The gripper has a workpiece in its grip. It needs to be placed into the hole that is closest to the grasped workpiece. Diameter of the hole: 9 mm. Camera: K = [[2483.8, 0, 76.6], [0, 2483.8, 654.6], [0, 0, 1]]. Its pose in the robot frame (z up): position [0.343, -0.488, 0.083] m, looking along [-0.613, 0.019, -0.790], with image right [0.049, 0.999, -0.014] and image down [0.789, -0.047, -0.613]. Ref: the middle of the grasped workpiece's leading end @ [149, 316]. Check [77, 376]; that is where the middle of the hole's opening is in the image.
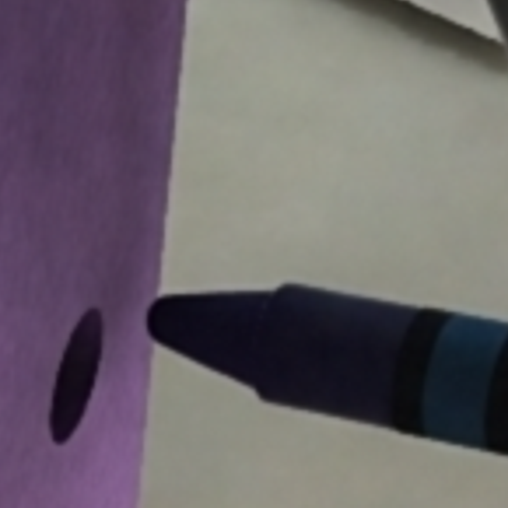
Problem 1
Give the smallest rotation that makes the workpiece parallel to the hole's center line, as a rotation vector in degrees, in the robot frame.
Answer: [-9, 4, 4]
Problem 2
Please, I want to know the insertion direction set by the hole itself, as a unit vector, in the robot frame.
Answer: [-0.42, -0.91, 0.00]
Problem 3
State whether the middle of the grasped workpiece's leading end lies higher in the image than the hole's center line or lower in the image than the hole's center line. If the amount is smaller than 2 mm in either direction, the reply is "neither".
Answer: higher
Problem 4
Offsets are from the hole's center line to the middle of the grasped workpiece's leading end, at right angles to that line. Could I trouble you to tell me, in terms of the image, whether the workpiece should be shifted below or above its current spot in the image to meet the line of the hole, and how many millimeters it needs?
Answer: Below, 4.9 mm
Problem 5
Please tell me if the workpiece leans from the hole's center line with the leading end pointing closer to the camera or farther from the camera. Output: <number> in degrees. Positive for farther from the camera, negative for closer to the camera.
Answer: 10
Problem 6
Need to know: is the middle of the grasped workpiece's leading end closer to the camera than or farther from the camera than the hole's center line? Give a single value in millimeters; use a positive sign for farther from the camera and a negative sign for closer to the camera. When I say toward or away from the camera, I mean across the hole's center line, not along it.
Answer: 3.7
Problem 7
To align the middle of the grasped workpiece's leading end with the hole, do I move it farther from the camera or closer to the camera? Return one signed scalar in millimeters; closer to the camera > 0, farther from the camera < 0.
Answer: 3.7
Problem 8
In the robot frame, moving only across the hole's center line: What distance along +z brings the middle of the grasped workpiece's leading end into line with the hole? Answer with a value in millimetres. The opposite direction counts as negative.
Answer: -0.6
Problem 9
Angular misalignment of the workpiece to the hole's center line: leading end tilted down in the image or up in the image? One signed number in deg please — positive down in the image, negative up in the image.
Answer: 3
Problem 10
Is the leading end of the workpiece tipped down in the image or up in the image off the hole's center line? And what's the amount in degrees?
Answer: down, 3°
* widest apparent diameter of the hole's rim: 142 px
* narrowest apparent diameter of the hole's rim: 38 px
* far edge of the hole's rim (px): [95, 380]
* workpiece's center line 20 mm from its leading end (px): [439, 375]
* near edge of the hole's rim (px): [57, 372]
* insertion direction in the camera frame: [-0.93, -0.29, 0.24]
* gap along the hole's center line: 2.6 mm
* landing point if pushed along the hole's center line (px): [112, 306]
